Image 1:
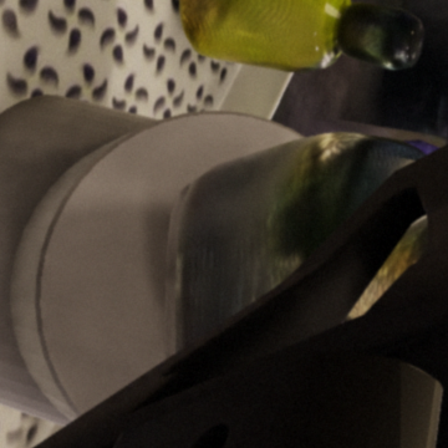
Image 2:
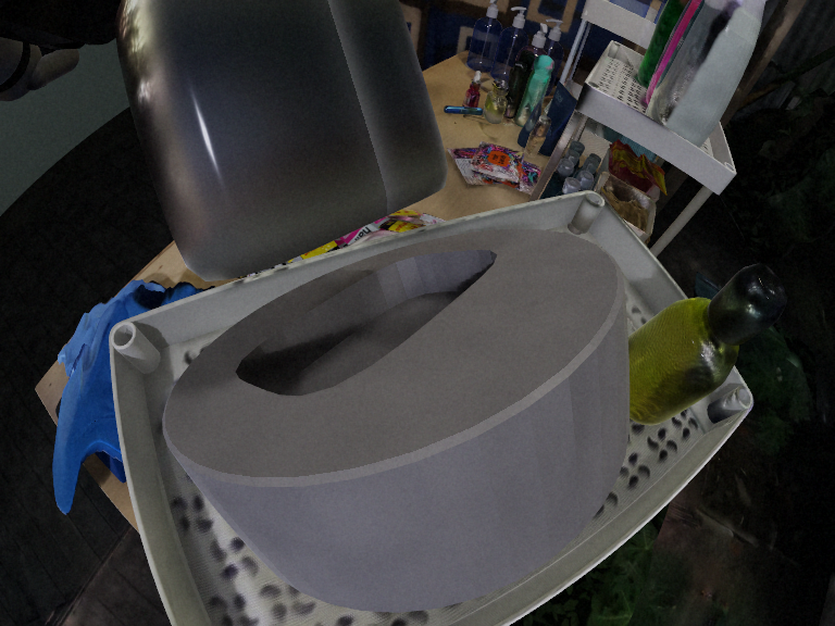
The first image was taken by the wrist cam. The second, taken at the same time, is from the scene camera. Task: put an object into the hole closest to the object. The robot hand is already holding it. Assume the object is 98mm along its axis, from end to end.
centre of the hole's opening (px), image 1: (236, 289)
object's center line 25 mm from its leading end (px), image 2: (295, 122)
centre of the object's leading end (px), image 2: (331, 228)
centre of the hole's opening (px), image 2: (374, 304)
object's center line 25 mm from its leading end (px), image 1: (288, 288)
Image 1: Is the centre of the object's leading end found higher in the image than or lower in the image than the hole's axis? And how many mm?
0.5 mm higher
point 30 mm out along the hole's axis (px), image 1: (284, 291)
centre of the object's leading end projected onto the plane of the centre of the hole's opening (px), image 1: (215, 286)
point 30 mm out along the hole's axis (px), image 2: (327, 172)
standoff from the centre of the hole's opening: 18.2 mm
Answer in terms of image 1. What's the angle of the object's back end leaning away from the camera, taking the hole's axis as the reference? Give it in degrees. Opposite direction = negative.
0.6
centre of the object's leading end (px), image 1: (242, 287)
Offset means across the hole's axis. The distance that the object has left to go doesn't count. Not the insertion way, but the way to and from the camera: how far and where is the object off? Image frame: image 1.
6.2 mm too close to the camera
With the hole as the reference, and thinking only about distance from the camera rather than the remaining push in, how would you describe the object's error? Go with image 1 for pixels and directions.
Closer to the camera than the target
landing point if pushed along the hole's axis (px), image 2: (358, 302)
